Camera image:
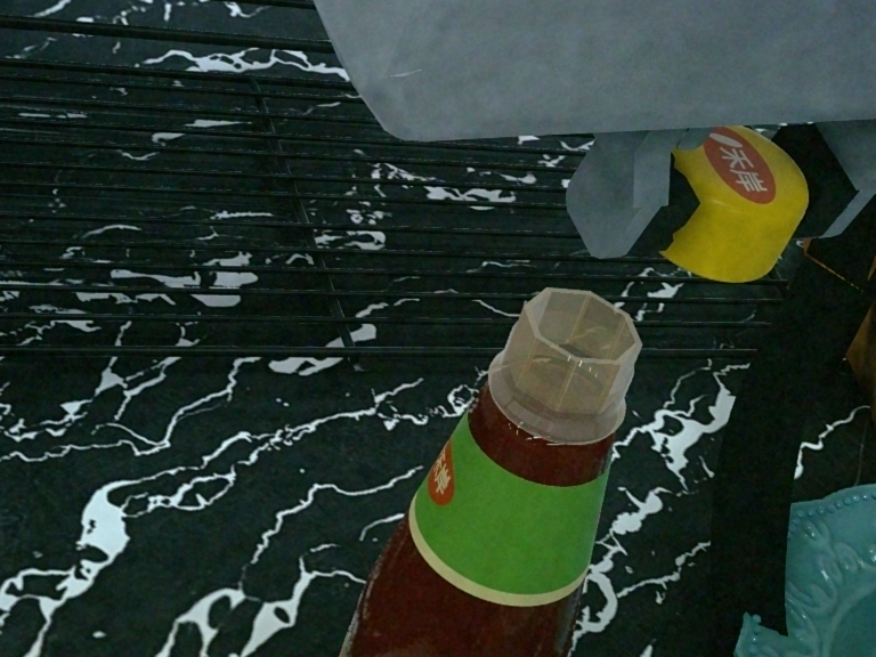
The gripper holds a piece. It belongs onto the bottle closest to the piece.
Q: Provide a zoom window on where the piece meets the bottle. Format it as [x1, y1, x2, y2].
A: [396, 30, 876, 510]
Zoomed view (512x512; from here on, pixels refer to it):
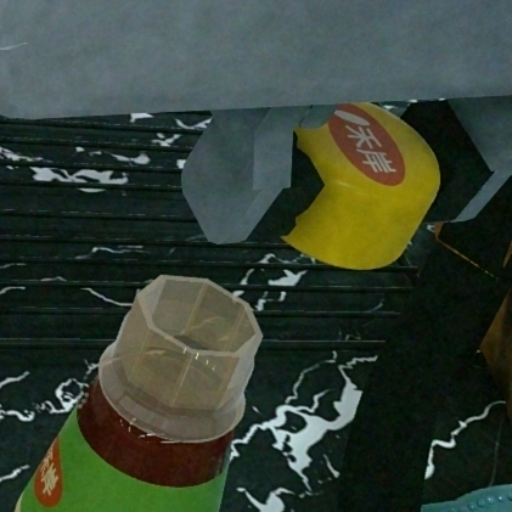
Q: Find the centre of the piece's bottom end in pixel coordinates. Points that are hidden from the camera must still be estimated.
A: [328, 212]
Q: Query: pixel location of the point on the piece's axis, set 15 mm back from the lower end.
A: [361, 151]
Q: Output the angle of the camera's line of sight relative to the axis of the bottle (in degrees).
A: 55.3 degrees
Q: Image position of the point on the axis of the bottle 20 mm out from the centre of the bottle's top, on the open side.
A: [232, 233]
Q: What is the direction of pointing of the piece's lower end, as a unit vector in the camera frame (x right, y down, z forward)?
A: [-0.29, 0.69, 0.66]
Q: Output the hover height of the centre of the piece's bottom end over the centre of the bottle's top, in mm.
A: 28.1 mm
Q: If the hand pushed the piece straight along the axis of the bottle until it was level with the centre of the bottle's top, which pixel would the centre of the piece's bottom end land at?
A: [278, 327]
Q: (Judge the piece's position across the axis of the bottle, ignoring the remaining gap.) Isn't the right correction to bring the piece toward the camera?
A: Yes
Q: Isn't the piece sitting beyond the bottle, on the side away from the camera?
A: Yes
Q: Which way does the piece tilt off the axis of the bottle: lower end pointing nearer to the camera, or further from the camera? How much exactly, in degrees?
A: Further, 4.3 degrees
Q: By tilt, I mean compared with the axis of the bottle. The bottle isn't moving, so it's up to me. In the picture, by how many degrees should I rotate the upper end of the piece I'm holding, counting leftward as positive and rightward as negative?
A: 3.8°
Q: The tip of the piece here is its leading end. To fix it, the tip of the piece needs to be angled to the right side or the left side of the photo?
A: It needs to be angled to the right side.
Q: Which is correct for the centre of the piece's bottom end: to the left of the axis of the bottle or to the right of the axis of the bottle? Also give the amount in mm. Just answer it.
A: Right, 14.9 mm
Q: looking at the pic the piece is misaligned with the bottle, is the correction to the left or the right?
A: to the left
